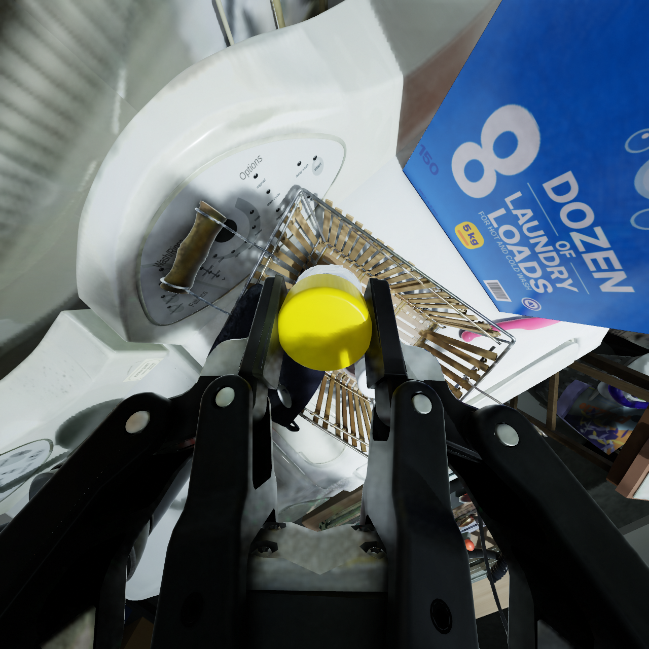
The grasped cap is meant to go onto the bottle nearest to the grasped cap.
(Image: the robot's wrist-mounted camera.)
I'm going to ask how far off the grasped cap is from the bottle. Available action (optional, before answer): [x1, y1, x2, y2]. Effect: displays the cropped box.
[240, 230, 400, 390]
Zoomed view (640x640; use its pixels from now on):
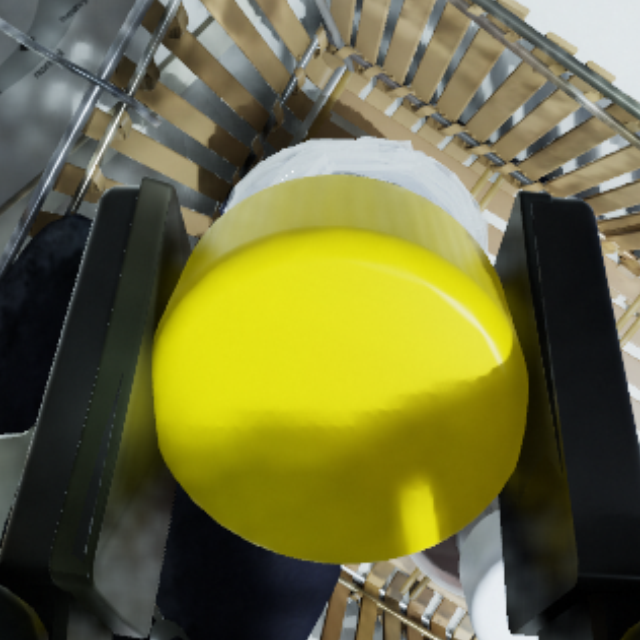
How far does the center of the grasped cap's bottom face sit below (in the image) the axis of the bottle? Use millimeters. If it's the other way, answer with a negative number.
6.3
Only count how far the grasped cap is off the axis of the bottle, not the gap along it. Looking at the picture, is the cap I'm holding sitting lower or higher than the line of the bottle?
lower
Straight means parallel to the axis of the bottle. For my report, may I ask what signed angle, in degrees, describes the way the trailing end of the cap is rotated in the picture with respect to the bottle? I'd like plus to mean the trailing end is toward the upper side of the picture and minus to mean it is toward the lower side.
-18°
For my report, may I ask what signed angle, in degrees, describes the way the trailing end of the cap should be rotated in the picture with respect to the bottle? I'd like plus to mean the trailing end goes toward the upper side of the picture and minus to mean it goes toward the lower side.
+18°
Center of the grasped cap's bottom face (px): (341, 340)
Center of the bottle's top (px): (374, 270)
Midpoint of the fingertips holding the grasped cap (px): (344, 254)
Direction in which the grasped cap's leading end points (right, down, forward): [0.03, -0.51, 0.86]
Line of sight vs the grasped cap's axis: 28°
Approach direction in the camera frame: [0.03, -0.21, 0.98]
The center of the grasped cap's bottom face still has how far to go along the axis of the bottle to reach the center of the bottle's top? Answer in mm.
Hard to tell from nearly end-on: about 13 to 24 mm. A look from the side would help.
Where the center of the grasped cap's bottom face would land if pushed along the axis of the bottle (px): (345, 320)
